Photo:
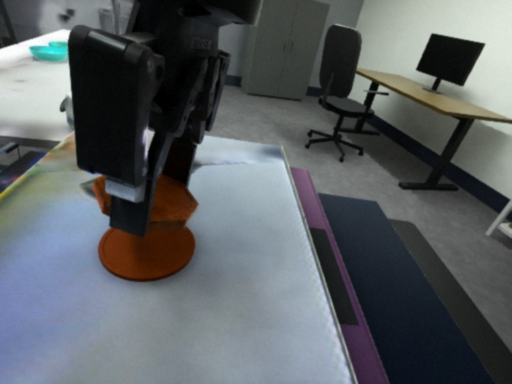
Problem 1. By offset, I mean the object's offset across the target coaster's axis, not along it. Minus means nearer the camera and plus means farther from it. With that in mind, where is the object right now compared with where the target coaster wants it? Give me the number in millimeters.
+5.8 mm

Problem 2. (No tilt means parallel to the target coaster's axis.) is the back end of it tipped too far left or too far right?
right

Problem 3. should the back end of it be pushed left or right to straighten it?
left

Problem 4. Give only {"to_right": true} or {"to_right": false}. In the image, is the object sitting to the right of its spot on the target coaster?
{"to_right": false}

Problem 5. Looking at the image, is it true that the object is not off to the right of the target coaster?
Yes

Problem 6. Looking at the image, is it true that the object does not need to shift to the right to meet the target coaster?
No
